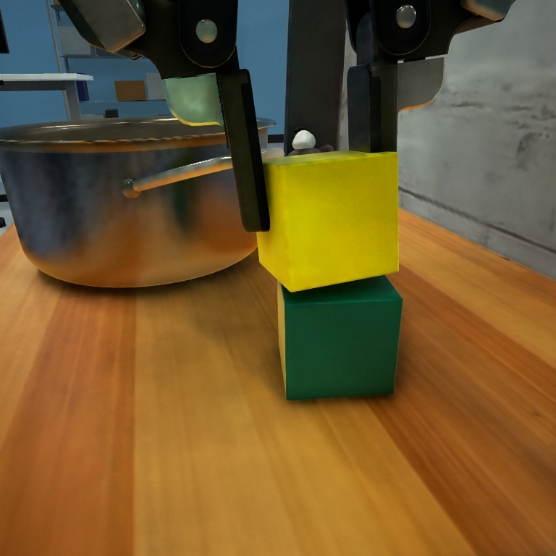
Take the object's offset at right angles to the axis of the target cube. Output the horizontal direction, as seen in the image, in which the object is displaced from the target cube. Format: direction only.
left

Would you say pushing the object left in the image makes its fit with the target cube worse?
Yes

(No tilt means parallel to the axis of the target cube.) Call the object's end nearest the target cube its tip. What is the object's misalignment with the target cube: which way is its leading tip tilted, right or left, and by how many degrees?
Right, 4 degrees

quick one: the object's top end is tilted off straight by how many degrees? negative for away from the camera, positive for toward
-5°

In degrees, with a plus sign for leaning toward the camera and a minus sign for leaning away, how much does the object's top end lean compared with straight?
-5°

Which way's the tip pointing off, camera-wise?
Toward the camera.
